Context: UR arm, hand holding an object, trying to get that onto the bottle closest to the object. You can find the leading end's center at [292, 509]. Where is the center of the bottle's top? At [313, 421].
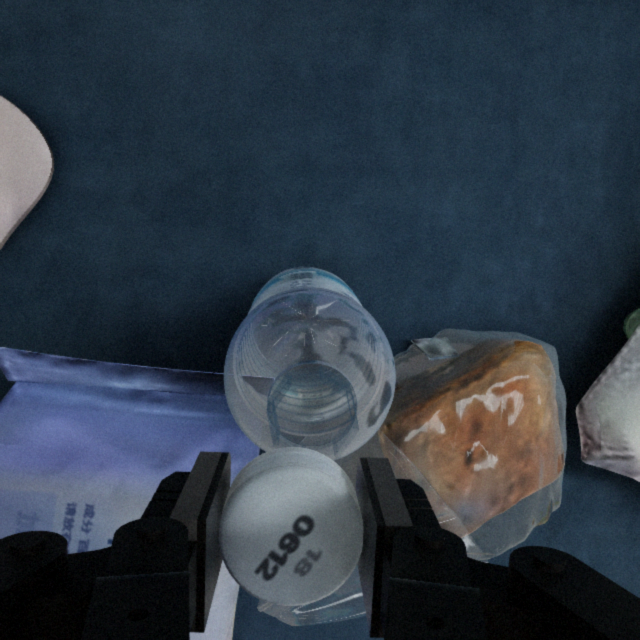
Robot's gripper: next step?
Tilt the object's tail end 5 degrees away from the viewer, pivoting on its leading end. Shift the object 5.8 mm to the right and 12.5 mm toward the viewer. Then slide it straight on.
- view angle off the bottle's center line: 19 degrees
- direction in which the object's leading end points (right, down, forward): [-0.03, -0.08, 1.00]
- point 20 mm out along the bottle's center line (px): [315, 448]
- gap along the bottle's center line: 25.7 mm
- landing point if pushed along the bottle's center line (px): [292, 466]
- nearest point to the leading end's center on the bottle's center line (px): [315, 457]
